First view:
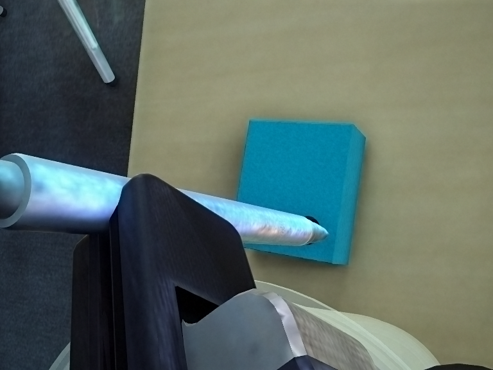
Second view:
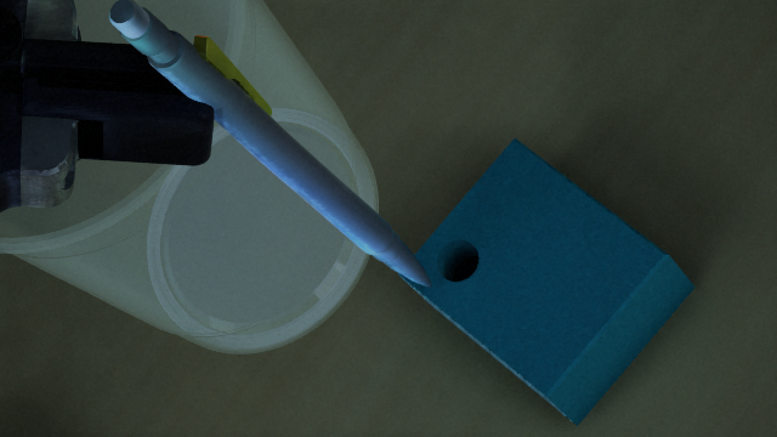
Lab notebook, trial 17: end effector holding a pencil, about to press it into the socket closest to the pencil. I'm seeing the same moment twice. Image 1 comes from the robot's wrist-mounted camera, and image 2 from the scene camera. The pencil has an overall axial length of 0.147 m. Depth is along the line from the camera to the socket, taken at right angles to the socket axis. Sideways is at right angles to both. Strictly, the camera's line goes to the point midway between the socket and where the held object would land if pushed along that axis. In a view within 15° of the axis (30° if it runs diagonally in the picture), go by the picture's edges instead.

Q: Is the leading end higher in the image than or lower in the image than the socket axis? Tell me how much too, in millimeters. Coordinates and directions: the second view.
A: 8.6 mm lower
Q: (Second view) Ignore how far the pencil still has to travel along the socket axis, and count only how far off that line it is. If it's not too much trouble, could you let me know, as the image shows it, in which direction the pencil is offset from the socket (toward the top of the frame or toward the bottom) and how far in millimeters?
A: Toward the bottom of the frame, 8.6 mm
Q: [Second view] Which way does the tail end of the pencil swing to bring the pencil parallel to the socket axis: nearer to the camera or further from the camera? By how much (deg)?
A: 1° nearer
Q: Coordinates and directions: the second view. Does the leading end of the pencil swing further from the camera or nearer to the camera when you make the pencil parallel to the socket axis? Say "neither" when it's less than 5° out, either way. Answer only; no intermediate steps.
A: neither
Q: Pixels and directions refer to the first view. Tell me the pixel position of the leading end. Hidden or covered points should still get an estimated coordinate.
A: (328, 234)
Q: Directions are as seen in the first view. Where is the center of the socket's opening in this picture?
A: (306, 230)
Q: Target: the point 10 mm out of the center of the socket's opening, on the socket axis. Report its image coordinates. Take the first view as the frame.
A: (297, 228)
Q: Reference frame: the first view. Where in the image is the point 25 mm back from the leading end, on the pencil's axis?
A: (304, 230)
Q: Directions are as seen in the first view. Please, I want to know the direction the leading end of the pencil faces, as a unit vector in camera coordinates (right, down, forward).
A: [0.43, 0.14, 0.89]
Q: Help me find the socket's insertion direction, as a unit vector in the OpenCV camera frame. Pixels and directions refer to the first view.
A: [0.44, 0.16, 0.88]
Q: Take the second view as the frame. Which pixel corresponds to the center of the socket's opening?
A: (457, 260)
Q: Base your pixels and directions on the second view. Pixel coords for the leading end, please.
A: (430, 285)
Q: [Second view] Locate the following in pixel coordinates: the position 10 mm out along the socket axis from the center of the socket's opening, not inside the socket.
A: (442, 245)
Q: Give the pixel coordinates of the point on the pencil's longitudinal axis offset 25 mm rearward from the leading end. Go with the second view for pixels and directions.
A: (387, 247)
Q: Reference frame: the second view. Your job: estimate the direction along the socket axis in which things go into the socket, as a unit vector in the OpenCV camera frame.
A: [0.38, 0.37, 0.85]
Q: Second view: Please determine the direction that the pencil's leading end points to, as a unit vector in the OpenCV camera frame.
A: [0.40, 0.37, 0.84]
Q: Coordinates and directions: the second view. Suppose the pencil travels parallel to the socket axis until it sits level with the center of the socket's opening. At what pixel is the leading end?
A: (432, 287)
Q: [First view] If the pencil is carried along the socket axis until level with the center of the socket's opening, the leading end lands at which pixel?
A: (329, 235)
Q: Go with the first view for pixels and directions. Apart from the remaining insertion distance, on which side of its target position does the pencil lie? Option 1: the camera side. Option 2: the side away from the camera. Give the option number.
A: 1
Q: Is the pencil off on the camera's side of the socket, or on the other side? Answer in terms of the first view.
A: the camera's side
